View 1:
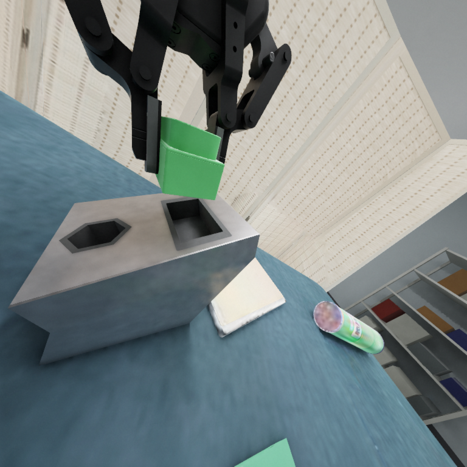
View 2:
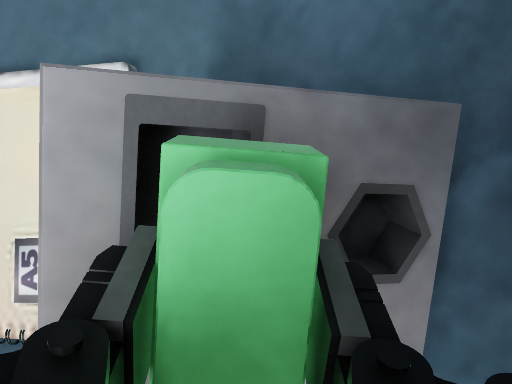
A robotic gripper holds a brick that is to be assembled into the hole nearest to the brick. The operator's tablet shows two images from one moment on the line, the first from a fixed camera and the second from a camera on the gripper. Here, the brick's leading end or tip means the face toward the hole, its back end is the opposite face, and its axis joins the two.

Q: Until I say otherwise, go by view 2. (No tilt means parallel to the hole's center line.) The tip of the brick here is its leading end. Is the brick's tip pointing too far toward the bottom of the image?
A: Yes
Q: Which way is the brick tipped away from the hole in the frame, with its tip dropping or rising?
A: dropping
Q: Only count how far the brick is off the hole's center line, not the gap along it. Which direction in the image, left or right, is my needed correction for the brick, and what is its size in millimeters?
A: Left, 5.2 mm
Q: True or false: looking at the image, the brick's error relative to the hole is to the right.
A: True
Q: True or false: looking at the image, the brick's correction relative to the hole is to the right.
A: False
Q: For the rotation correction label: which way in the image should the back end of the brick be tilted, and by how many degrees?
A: Right, 16°
